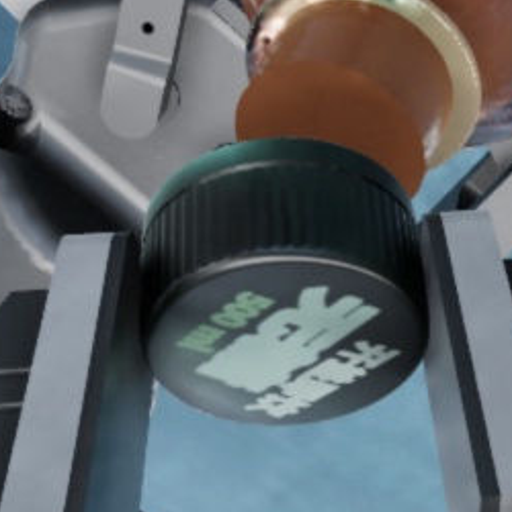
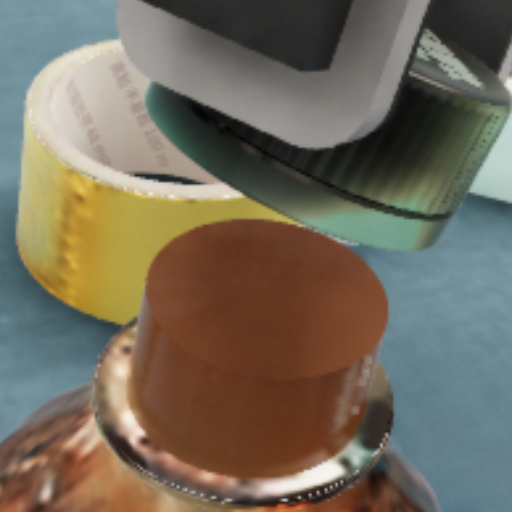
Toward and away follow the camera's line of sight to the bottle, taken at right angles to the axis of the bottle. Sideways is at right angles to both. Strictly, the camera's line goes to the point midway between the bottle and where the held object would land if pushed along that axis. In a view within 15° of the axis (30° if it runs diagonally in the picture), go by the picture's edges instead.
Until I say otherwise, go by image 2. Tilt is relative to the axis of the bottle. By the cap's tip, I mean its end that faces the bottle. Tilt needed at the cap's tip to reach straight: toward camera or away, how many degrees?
Away, 17.4°
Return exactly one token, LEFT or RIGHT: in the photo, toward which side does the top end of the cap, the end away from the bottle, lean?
RIGHT
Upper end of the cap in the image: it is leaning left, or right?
right
